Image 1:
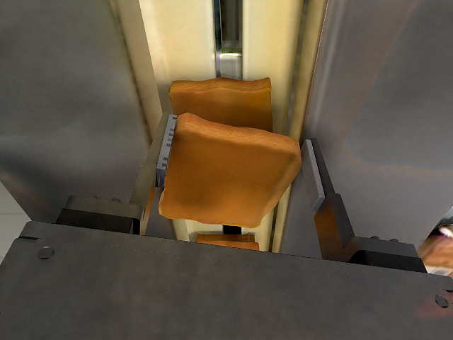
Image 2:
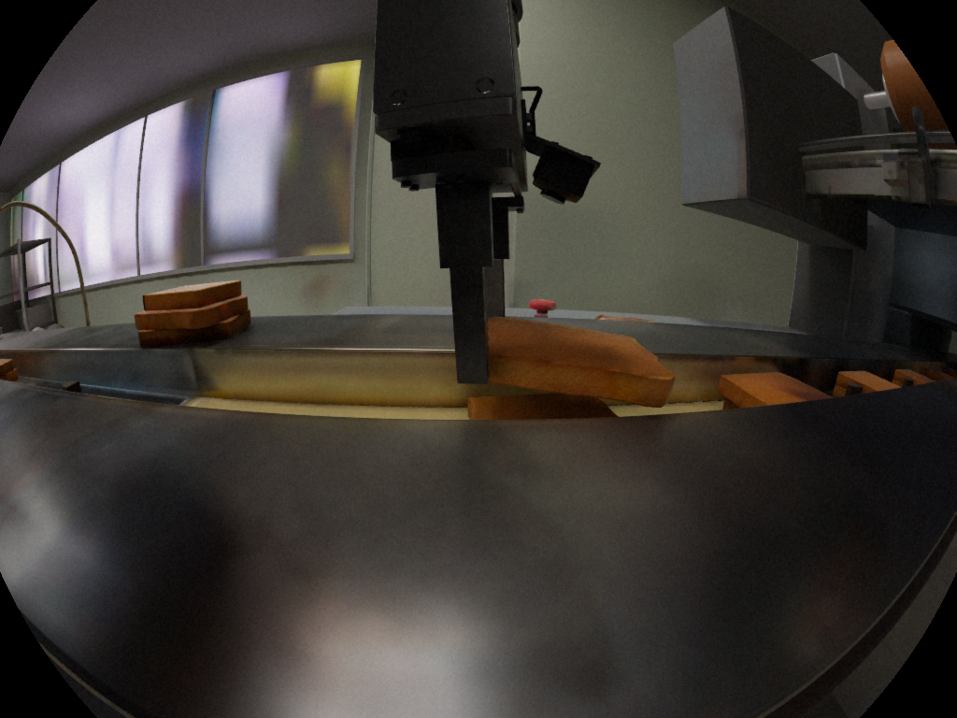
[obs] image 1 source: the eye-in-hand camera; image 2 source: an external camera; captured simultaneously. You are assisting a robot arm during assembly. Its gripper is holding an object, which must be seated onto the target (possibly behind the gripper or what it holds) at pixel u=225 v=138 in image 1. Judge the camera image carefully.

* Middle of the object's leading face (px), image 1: [224, 173]
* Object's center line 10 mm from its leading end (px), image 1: [223, 185]
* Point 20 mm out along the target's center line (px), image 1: [224, 159]
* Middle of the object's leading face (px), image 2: [564, 366]
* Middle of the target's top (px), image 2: [549, 417]
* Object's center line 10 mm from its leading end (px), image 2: [567, 347]
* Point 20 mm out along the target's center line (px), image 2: [553, 382]
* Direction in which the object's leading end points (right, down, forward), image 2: [-0.09, 0.94, 0.32]
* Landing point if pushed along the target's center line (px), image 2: [558, 417]
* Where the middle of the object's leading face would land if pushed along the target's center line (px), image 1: [225, 143]
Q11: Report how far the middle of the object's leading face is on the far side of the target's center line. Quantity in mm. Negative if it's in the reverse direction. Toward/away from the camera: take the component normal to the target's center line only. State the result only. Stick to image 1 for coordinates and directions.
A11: +4.9
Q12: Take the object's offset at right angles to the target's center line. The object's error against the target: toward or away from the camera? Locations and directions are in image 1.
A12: Away
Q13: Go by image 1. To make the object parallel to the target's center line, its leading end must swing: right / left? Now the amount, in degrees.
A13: Left, 1 degree
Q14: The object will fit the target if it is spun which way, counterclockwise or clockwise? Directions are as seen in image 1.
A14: counterclockwise
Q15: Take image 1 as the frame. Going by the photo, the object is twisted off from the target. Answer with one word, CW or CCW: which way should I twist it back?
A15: CCW
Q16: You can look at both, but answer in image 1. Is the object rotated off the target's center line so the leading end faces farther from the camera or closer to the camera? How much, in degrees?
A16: Closer, 3 degrees
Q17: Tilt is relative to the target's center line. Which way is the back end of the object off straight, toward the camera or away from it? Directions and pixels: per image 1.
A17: Away from the camera, by 3°.
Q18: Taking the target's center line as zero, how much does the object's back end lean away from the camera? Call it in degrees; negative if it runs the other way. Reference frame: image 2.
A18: 0
